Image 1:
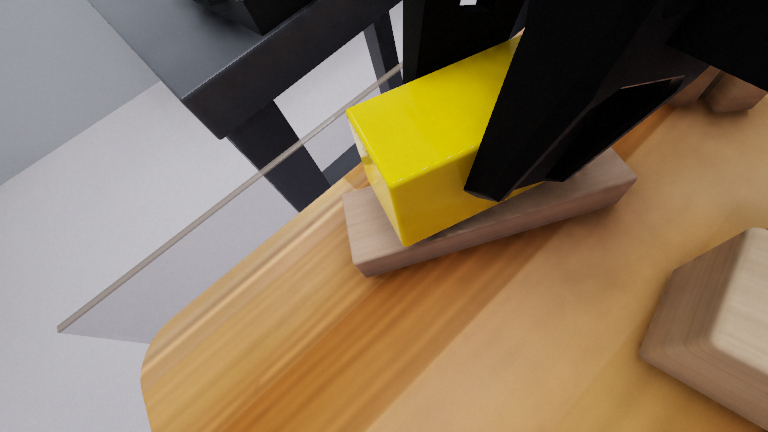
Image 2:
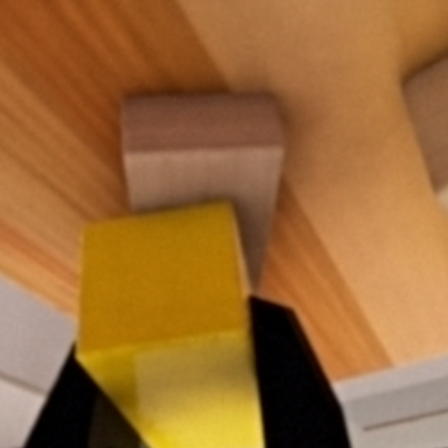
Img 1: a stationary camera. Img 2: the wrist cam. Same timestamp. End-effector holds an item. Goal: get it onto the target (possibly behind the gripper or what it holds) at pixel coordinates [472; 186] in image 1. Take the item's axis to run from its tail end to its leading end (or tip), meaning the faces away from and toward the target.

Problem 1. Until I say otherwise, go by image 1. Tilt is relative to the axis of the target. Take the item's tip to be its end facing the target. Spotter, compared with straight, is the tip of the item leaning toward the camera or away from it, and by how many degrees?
Toward the camera, 2.6°

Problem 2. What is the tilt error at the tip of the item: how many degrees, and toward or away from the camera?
2.6° toward the camera

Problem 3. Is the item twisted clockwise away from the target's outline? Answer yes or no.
No

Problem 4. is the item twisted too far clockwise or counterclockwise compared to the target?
counterclockwise

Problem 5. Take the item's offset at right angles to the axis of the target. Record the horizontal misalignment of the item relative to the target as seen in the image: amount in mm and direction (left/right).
1.2 mm left

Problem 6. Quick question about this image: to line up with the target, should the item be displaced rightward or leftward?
It should be displaced rightward.

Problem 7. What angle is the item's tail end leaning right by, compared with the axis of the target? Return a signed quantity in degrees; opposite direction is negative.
3.2

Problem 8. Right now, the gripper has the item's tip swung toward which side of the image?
Left

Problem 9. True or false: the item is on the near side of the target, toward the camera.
False

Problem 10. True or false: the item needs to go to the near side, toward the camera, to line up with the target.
True

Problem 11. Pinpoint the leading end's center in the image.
(469, 172)

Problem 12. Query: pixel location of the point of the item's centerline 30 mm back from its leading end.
(480, 92)

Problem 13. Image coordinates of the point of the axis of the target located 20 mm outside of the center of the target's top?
(475, 144)

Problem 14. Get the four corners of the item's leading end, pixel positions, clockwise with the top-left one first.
(367, 180), (522, 110), (584, 164), (404, 249)

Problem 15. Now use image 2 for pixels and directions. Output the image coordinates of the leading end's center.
(188, 296)

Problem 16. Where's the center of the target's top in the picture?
(203, 285)

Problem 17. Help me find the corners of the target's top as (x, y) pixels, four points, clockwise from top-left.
(120, 155), (288, 148), (248, 357), (154, 364)

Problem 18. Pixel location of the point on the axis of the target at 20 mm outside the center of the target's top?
(210, 361)

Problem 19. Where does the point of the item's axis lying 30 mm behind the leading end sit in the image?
(196, 413)

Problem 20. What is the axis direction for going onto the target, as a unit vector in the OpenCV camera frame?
[-0.11, -0.89, 0.44]

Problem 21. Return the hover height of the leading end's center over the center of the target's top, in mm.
2.9 mm

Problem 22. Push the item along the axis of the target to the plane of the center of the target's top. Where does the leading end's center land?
(187, 285)

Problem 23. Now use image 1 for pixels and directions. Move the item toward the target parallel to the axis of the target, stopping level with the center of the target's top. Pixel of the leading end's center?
(469, 177)

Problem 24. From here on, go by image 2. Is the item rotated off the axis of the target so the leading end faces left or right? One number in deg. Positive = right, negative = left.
0.9
